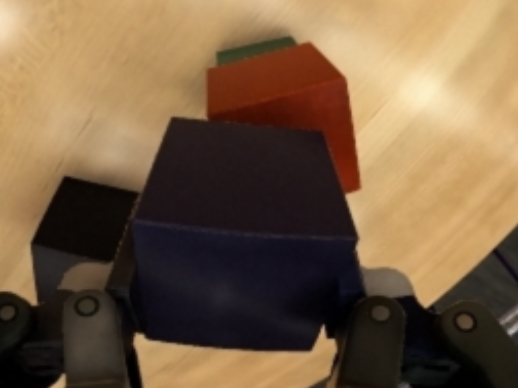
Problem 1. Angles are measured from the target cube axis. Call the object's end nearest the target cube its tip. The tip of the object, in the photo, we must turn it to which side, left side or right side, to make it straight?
left
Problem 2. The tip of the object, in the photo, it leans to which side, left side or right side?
right
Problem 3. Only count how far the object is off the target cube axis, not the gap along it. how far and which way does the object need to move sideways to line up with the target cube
20.2 mm right
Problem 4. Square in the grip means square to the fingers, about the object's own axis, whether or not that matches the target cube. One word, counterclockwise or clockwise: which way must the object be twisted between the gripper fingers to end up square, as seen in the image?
counterclockwise
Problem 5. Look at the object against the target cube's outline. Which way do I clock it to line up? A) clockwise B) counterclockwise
B
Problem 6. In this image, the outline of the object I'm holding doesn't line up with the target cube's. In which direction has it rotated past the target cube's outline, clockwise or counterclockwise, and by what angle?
Clockwise, 20°.
